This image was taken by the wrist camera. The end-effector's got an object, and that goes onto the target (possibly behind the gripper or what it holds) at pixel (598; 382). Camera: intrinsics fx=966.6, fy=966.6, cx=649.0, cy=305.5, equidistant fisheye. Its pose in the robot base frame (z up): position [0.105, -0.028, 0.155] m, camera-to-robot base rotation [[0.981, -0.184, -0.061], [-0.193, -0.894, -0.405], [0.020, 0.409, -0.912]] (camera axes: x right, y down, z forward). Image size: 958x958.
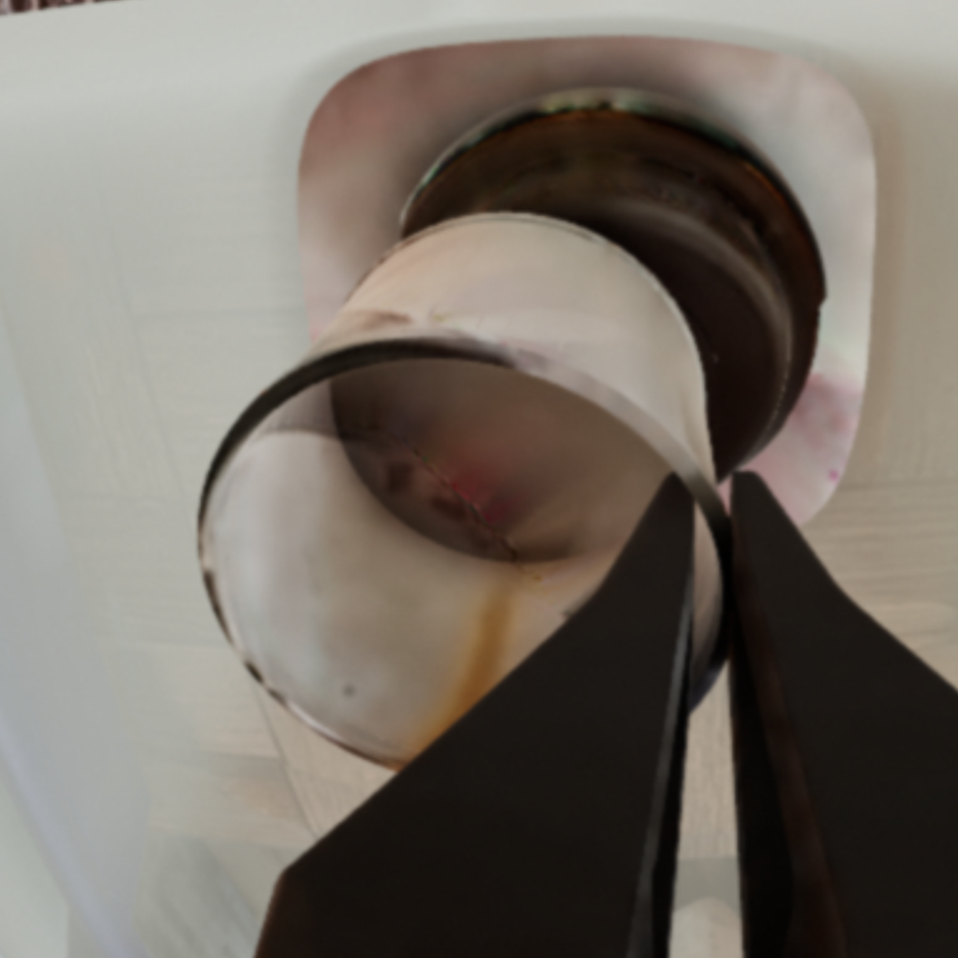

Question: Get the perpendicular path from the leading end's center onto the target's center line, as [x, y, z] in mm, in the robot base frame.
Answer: [13.9, -2.3, 0.0]

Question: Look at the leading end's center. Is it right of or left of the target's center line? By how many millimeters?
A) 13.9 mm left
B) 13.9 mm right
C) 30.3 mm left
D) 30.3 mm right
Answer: A

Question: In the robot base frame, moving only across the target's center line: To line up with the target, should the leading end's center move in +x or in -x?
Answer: +x

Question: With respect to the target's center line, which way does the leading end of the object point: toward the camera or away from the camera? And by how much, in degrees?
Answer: away, 5°

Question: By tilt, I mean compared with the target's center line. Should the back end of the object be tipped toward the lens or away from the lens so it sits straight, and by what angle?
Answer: Away from the lens, 5°

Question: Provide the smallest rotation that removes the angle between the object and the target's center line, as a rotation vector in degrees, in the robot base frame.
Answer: [5, -1, 0]

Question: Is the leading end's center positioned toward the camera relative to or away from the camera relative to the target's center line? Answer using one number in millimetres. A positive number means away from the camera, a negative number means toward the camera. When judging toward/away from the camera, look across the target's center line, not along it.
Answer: +2.7

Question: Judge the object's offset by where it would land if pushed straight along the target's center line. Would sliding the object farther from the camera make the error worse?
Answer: Yes
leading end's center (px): (511, 401)
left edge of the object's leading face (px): (326, 372)
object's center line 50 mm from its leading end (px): (465, 577)
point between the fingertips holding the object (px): (711, 509)
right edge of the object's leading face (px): (701, 427)
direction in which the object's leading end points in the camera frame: [-0.02, -0.33, 0.94]
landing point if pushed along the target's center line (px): (515, 385)
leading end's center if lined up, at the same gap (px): (597, 398)
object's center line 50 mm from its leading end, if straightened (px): (470, 605)
